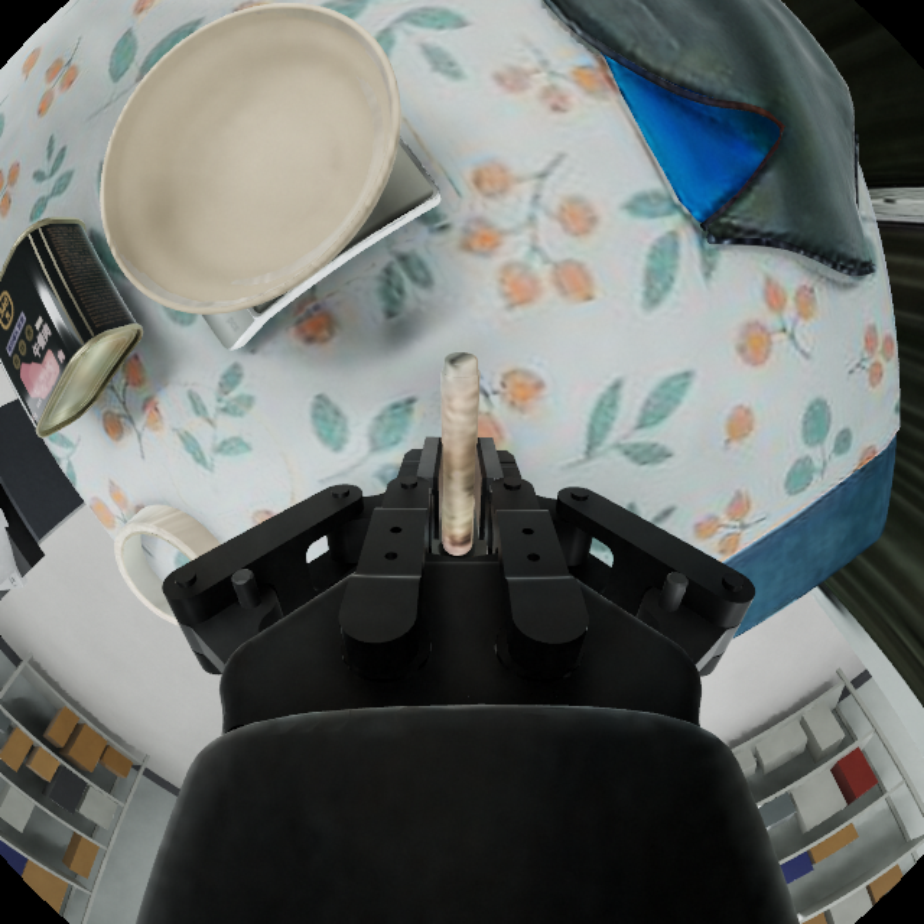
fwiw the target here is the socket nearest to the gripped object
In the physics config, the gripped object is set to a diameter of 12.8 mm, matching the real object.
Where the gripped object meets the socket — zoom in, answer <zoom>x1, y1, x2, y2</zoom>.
<zoom>370, 450, 520, 600</zoom>
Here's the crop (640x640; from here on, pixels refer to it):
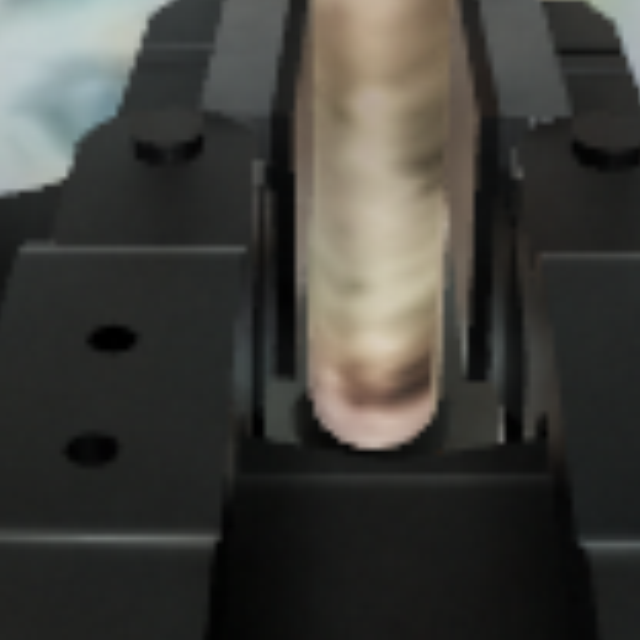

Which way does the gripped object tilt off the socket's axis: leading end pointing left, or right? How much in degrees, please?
0 deg

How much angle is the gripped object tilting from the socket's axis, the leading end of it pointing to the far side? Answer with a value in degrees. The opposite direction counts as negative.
9

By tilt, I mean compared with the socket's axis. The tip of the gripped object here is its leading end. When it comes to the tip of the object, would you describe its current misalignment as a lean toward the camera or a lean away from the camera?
Away

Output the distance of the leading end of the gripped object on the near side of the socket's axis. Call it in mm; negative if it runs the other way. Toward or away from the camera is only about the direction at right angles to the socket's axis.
3.9

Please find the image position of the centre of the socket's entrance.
(372, 418)

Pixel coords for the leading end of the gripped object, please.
(373, 421)

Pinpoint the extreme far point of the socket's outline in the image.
(373, 370)

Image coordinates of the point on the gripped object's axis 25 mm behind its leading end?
(377, 234)

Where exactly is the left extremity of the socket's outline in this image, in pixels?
(289, 417)

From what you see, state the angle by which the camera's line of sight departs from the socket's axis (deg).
54 deg

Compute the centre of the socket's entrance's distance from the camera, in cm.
18.7 cm

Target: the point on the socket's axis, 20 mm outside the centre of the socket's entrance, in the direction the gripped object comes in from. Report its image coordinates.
(374, 255)

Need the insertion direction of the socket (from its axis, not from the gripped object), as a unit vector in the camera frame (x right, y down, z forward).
[-0.01, 0.91, 0.42]

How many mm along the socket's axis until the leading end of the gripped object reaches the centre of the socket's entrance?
2.4 mm

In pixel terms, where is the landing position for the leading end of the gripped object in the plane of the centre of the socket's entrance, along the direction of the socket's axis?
(373, 440)
